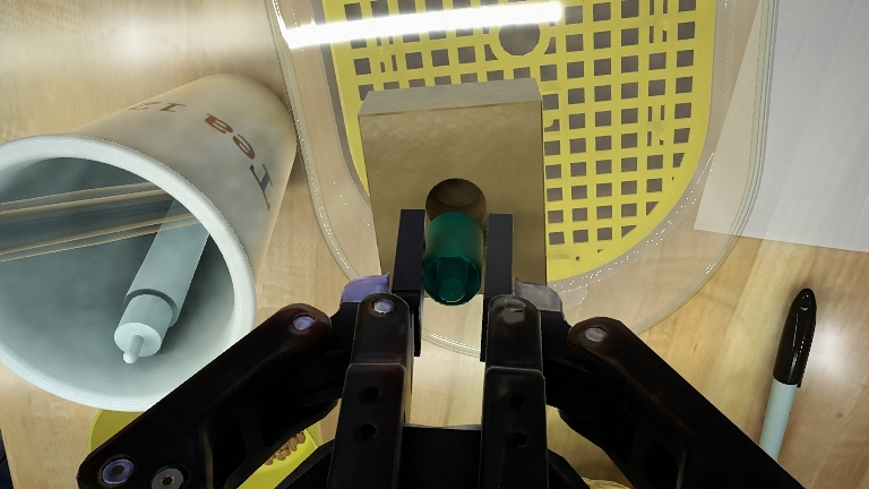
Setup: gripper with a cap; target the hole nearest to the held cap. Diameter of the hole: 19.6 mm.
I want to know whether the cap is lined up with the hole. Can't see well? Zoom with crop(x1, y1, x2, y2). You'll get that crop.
crop(340, 130, 560, 350)
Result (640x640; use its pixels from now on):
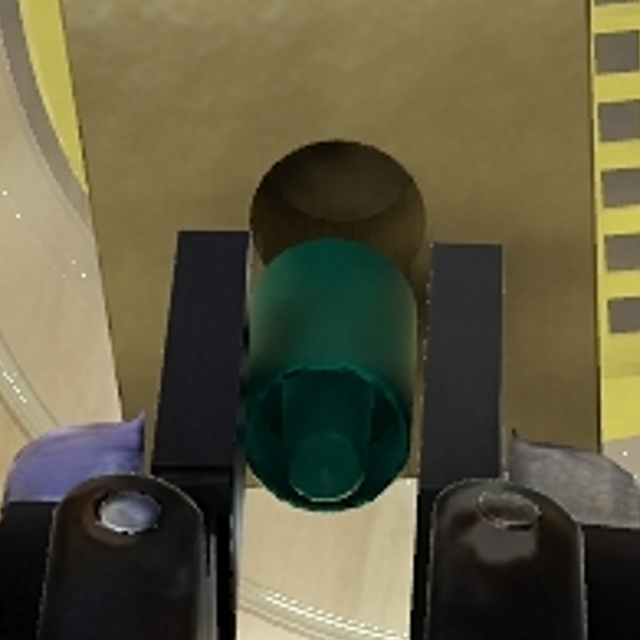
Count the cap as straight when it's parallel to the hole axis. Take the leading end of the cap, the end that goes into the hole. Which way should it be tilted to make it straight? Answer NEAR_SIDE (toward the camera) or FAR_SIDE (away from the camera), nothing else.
NEAR_SIDE
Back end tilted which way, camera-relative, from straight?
Toward the camera.
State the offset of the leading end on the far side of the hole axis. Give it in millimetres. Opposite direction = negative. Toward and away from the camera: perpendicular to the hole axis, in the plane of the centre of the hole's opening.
8.4
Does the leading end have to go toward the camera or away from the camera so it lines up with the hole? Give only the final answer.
toward
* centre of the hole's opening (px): [337, 222]
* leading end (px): [332, 318]
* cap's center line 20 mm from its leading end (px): [328, 394]
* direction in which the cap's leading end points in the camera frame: [0.04, -0.39, 0.92]
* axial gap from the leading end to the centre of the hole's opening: 6.9 mm
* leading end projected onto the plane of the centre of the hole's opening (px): [333, 289]
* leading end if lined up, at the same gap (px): [336, 249]
